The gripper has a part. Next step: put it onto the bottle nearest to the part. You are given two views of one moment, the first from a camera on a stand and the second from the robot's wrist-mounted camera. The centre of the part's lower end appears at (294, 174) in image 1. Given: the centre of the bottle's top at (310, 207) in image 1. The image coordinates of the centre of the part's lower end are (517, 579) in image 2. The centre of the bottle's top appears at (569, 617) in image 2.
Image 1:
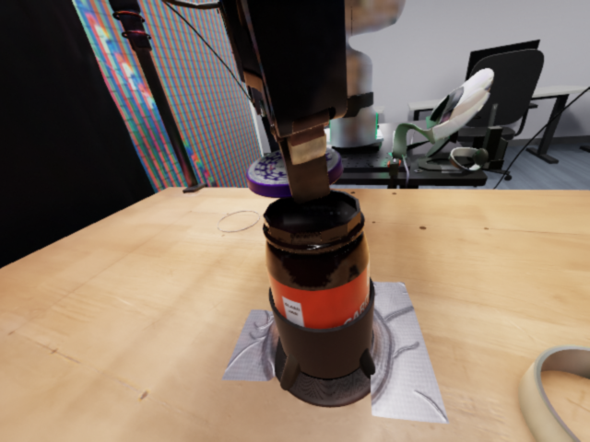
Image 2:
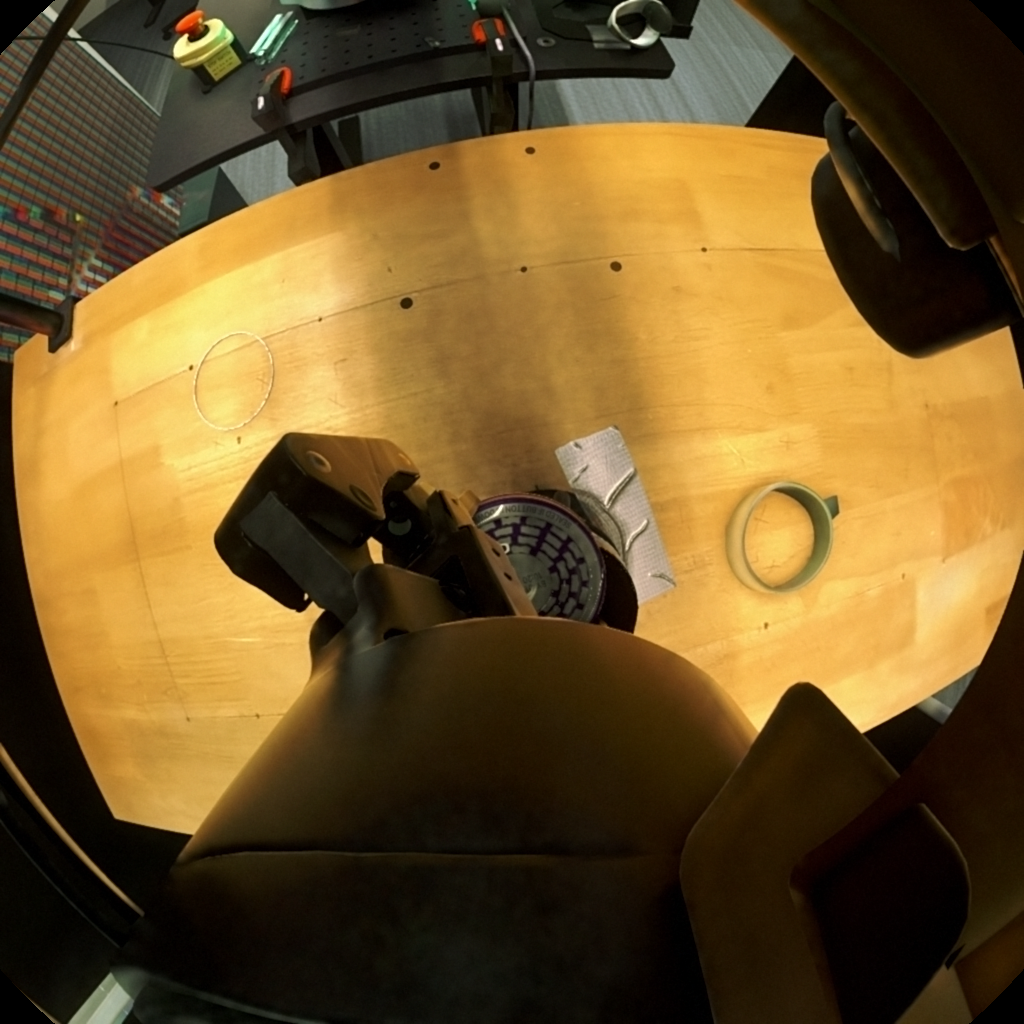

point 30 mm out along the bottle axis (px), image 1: (305, 159)
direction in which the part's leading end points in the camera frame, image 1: [0.16, 0.81, 0.57]
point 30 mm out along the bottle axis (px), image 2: (577, 639)
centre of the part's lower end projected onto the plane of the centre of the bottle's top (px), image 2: (517, 573)
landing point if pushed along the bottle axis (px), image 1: (297, 192)

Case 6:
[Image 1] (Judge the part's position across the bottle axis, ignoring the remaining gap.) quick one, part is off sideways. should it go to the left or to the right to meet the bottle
to the right

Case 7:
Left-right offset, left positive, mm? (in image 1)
8 mm

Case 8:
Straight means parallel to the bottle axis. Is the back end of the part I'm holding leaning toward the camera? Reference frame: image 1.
Yes.

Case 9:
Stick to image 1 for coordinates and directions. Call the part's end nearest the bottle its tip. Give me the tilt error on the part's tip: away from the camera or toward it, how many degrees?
Away from the camera, 6°

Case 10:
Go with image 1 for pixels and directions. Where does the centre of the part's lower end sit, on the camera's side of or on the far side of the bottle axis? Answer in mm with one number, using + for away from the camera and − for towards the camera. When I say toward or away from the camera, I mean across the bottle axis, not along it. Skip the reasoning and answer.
28

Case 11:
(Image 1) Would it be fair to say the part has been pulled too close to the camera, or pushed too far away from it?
pushed

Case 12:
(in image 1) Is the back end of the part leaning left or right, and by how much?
Left, 2°

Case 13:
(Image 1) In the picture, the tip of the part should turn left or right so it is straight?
left

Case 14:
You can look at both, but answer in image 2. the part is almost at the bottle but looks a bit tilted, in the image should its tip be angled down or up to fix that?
its tip should be angled down.

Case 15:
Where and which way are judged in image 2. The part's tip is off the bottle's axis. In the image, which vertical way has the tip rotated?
Up
